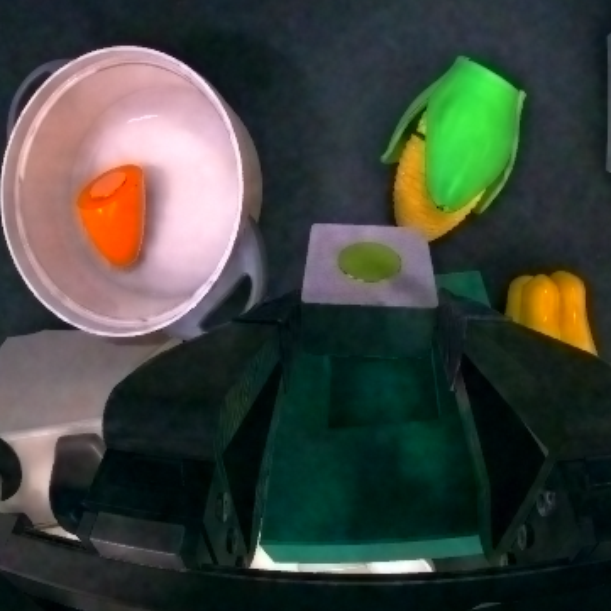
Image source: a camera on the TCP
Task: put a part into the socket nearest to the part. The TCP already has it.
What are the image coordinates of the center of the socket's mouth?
[378, 377]
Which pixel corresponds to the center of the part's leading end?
[365, 313]
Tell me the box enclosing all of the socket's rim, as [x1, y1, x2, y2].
[318, 331, 441, 428]
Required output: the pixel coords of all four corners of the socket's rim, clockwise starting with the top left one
[325, 341], [429, 331], [441, 419], [318, 428]
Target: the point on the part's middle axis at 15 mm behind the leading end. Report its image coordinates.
[368, 277]
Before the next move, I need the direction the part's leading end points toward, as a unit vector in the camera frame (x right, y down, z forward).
[-0.01, 0.77, 0.64]
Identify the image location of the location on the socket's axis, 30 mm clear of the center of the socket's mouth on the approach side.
[367, 309]
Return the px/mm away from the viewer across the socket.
2.3
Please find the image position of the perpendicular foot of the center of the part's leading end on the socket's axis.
[371, 337]
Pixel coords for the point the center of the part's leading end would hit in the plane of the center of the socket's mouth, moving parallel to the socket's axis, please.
[372, 353]
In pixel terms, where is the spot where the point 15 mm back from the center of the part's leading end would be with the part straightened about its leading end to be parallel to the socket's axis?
[358, 276]
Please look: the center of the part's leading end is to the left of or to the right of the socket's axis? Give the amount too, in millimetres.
0.7 mm left
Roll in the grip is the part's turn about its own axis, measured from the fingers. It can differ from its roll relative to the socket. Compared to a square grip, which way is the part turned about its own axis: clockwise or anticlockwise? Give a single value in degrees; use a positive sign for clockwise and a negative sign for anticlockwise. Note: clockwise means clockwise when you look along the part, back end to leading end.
+1
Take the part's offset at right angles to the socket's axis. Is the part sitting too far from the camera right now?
Yes
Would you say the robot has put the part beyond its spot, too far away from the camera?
Yes
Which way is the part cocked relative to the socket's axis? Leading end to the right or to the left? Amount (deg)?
11° left
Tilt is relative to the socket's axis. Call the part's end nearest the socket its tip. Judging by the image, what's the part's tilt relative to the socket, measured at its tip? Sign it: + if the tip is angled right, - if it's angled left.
-11°
